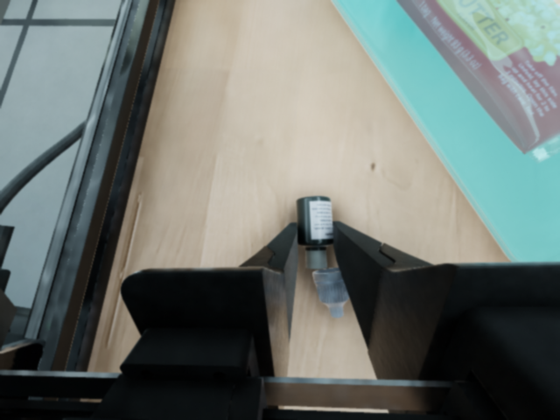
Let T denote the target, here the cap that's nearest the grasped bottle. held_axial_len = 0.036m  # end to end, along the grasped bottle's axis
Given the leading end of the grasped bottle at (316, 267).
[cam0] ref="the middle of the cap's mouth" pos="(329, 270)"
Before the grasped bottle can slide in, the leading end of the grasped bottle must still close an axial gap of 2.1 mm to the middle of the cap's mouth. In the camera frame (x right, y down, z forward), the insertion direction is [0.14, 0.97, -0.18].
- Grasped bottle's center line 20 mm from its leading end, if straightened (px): (310, 229)
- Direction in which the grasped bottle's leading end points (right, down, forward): [0.03, 0.99, -0.13]
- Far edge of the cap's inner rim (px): (328, 268)
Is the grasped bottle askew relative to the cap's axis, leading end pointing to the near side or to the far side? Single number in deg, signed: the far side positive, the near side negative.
+2
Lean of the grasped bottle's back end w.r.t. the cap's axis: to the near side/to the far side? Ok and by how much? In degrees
2 degrees to the near side
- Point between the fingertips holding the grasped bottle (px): (314, 231)
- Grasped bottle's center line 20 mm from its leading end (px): (314, 228)
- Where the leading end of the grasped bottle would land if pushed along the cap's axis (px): (317, 271)
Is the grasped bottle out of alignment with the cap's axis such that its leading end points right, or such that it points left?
Left
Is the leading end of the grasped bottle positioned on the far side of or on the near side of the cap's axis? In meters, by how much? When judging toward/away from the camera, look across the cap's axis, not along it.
Unclear from this view: somewhere between 0.0100 m to the near side and 0.0050 m to the far side. A closer look or another angle would help.
